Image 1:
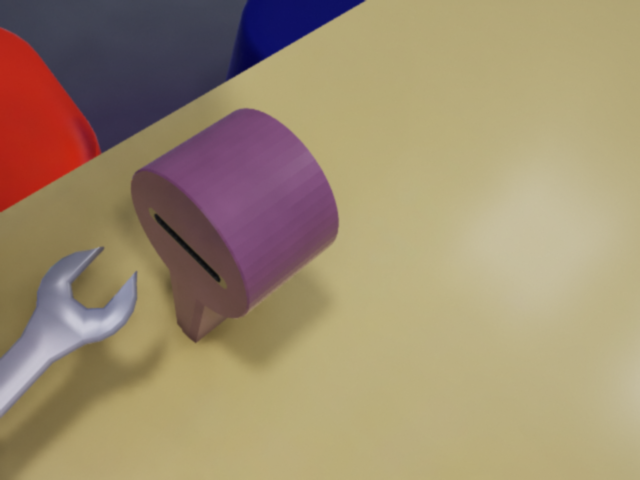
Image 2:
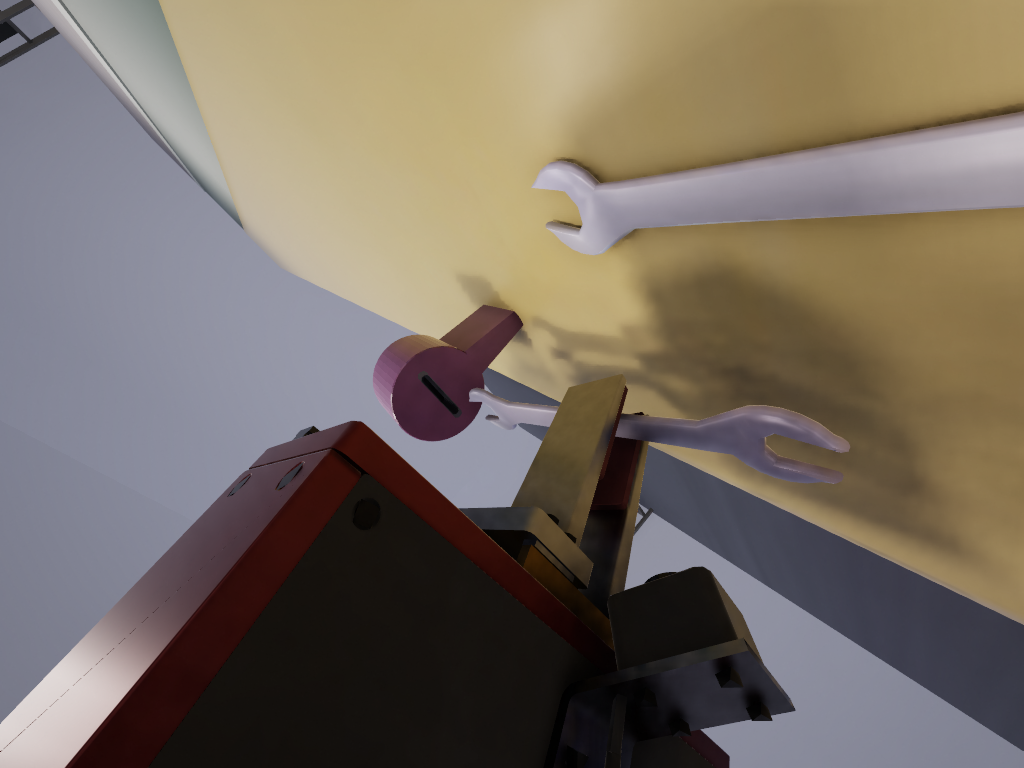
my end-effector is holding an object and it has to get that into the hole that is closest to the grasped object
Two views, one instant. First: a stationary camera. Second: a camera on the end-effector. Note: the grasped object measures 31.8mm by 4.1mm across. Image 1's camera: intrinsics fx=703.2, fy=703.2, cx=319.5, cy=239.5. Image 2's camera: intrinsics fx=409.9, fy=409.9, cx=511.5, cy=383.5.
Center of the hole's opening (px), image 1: (186, 247)
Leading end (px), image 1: (121, 259)
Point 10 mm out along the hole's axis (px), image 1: (162, 264)
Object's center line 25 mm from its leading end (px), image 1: (67, 316)
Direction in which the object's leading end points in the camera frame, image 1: [0.60, -0.73, 0.34]
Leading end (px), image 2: (478, 407)
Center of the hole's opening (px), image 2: (440, 395)
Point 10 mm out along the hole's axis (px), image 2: (447, 400)
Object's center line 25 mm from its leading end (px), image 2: (501, 410)
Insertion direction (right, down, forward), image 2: [-0.52, -0.26, 0.82]
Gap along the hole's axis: 15.4 mm
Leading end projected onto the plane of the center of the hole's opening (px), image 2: (466, 400)
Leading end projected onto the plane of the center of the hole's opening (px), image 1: (158, 234)

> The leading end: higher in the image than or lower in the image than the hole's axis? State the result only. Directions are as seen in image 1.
Higher

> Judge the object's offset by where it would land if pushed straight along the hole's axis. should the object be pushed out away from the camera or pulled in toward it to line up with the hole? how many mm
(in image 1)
pulled in toward the camera, 15.0 mm

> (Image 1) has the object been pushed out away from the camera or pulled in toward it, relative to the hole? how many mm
pushed out away from the camera, 15.0 mm

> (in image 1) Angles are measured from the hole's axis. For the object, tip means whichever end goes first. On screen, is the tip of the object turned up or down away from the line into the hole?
up

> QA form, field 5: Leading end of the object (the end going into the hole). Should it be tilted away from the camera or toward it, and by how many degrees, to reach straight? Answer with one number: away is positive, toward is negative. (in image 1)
7°

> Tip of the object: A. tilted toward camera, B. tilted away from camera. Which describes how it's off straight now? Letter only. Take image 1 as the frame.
A

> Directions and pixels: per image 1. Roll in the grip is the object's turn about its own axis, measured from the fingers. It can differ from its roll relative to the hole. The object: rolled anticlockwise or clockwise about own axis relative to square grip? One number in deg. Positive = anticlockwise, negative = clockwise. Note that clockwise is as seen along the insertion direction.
0

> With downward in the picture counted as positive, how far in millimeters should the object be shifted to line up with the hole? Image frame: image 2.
-6.0 mm
